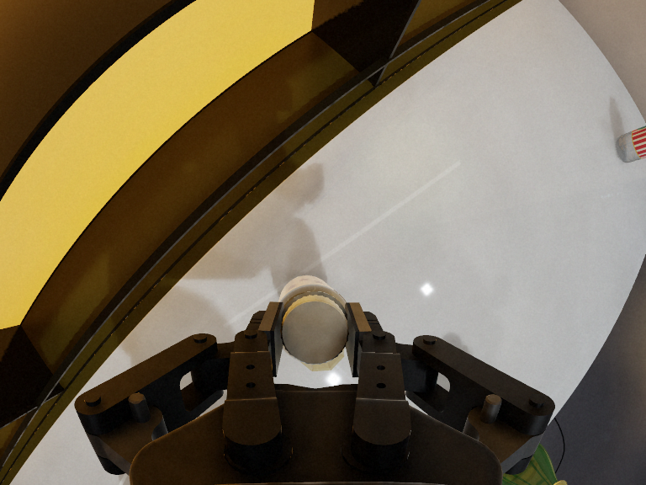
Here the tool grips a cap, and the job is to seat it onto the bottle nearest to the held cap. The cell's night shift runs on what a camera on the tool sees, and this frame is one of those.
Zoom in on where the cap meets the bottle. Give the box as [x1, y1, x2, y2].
[200, 210, 390, 400]
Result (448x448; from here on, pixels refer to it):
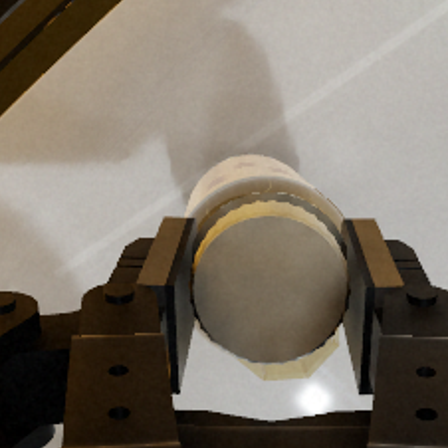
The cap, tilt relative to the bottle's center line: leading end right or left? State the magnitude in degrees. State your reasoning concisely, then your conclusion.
Leading end at (269, 271)
10 mm back along its center line: (269, 283)
If it were straight, that would be at (272, 282)
The difference has a component of 3.1 px left
At about 5.25 px/mm, that's 3.1 / 5.25 = 0.6 mm
Its rear end leans asin(0.6 / 10) = 3° that way, so its leading end points right
Answer: 3 deg right
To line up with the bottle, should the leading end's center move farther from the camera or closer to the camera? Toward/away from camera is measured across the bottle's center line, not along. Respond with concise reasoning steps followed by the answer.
Leading end at (269, 271), bottle at (283, 328)
Gap along the axis ≈ 9.3 mm
Pushed straight on, it lands at (266, 262)
Its miss has a component of 68.6 px closer to the camera
Scale that way ≈ 4.38 px/mm
Offset = 68.6 / 4.38 = 15.7 mm
Answer: farther
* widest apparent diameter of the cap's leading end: 161 px
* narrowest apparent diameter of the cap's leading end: 154 px
